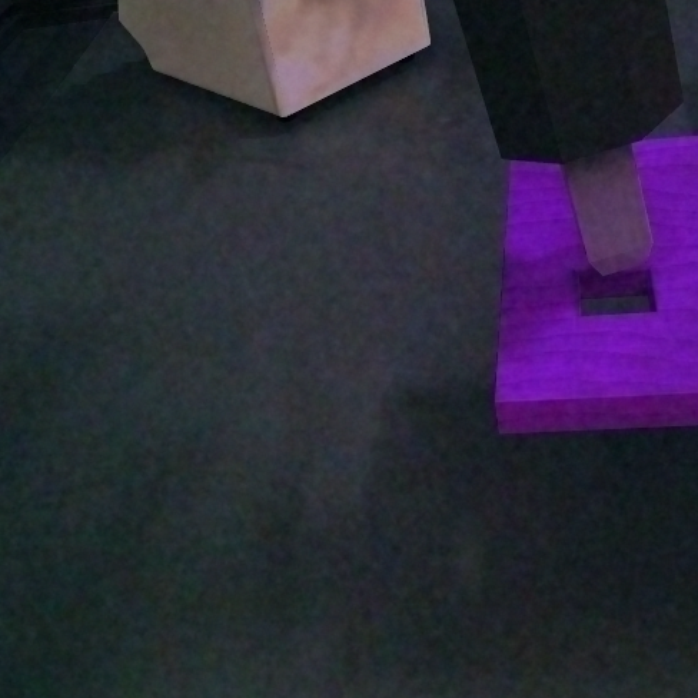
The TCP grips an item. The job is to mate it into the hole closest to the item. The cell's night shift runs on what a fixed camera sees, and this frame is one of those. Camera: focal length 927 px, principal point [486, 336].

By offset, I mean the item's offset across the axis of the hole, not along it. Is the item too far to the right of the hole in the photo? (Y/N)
Y

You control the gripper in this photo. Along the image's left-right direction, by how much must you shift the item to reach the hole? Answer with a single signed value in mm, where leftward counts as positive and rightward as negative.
+0.9 mm

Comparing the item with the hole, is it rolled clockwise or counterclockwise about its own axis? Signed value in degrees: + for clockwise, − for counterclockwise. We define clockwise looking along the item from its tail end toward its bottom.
-9

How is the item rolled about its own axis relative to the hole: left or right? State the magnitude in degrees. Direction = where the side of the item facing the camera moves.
Right, 9 degrees

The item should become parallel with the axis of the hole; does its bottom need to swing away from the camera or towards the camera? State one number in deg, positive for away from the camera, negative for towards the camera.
4

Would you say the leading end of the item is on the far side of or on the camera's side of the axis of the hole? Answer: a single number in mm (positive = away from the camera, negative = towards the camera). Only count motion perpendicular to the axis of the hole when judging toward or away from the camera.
2.8

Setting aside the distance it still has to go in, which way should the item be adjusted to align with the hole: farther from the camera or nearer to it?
Nearer

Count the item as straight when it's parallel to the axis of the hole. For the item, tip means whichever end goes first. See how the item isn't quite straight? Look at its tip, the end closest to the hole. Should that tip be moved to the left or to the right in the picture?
Left
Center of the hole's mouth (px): [615, 288]
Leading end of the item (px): [619, 260]
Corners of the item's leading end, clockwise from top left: [590, 255], [639, 240], [651, 264], [599, 280]
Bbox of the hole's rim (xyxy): [576, 265, 656, 313]
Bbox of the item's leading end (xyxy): [590, 240, 651, 280]
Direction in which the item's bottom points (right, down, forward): [0.28, 0.79, 0.54]
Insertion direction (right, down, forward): [0.11, 0.77, 0.63]
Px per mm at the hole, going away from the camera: 3.8
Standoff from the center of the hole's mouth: 3.5 mm
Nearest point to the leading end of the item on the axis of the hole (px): [614, 270]
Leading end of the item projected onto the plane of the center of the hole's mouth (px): [620, 278]
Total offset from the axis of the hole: 2.9 mm
